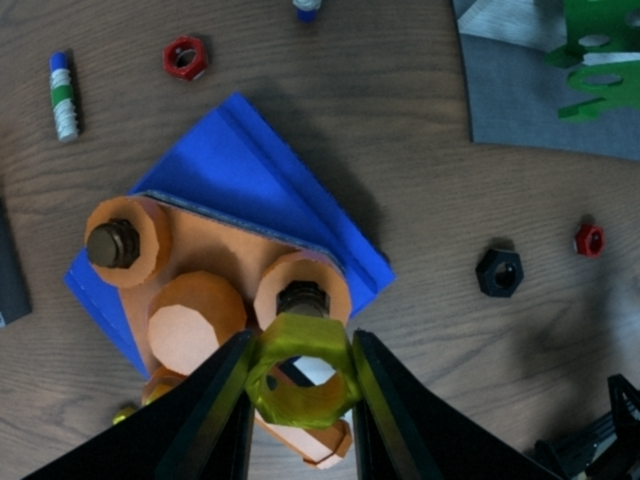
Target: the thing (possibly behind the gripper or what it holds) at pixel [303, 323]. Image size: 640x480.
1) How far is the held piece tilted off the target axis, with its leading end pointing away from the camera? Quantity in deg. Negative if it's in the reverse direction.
-6
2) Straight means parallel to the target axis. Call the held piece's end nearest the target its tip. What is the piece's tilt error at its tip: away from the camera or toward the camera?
The tip is off by 6° toward the camera.
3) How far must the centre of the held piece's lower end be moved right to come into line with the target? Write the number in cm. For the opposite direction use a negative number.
0.02
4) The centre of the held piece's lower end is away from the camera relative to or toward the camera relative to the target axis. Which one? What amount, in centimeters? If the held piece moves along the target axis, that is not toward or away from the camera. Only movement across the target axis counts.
0.01 cm away
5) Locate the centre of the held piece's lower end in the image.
(303, 358)
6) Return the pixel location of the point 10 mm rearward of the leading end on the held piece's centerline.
(303, 377)
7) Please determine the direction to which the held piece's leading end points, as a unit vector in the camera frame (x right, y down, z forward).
[-0.03, -0.23, 0.97]
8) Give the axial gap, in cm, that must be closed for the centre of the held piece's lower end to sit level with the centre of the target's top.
2.81 cm
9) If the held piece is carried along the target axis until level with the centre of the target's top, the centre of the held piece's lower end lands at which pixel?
(303, 323)
